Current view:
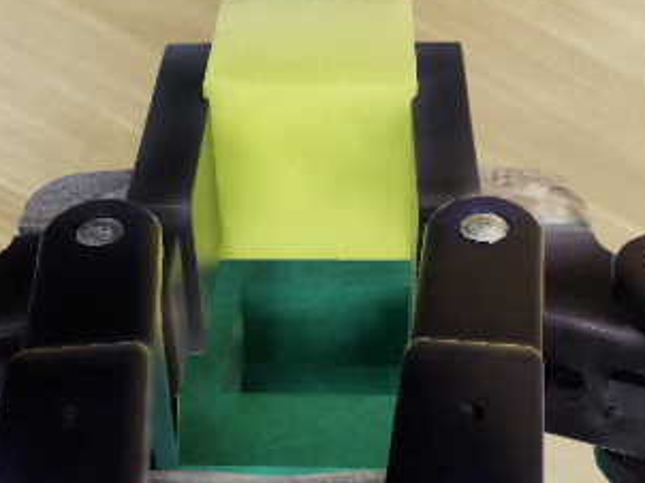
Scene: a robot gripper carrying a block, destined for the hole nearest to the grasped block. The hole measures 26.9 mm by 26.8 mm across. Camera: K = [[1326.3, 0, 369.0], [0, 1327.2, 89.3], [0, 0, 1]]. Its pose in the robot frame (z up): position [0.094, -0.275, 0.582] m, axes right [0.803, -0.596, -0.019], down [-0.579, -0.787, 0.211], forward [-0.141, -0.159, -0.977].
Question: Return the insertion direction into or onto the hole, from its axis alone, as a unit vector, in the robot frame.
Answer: [-0.59, -0.77, -0.24]

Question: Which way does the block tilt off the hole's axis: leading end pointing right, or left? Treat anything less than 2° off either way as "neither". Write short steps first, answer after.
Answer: Leading end at (316, 205)
20 mm back along its center line: (314, 78)
If it were straight, that would be at (314, 75)
The difference has a component of 0.6 px left
At about 7.62 px/mm, that's 0.6 / 7.62 = 0.1 mm
Its tail end leans asin(0.1 / 20) = 0° that way
Answer: neither

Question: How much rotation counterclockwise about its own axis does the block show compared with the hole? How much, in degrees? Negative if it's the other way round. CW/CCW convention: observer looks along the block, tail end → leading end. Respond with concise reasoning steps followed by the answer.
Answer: Across its leading end, its midline runs from (223, 205) to (410, 205)
Matched to the hole, that would run from (223, 204) to (410, 206)
So it's rolled about 1° counterclockwise
Answer: 1

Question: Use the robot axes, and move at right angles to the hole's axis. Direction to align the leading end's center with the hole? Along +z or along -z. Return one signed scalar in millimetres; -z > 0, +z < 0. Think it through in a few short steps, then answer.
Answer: Move right ≈ 0.3 mm, along [0.81, -0.59, -0.06]
Move to the far side ≈ 5.0 mm, along [0.10, 0.23, -0.97]
z: 0.3 × -0.06 + 5.0 × -0.97 = -4.9 mm
Answer: 4.9

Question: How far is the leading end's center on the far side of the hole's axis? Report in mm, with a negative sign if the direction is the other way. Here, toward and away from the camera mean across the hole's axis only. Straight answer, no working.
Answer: -5.0

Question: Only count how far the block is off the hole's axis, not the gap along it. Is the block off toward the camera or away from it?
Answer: toward

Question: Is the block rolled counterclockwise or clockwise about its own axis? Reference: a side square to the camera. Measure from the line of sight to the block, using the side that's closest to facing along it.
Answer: clockwise

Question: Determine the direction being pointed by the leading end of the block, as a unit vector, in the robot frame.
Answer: [-0.58, -0.76, -0.30]

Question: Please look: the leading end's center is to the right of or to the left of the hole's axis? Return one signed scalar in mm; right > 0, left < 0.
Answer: -0.3

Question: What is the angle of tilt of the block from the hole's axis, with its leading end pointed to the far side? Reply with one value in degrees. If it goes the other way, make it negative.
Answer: 3

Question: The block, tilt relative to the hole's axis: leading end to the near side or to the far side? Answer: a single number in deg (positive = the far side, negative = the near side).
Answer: 3
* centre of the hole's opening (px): (321, 336)
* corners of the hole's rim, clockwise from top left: (241, 283), (409, 286), (411, 395), (221, 392)
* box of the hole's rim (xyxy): [221, 283, 411, 395]
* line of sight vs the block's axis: 56°
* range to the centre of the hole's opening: 20.3 cm
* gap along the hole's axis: 26.0 mm
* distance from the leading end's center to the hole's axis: 5.0 mm
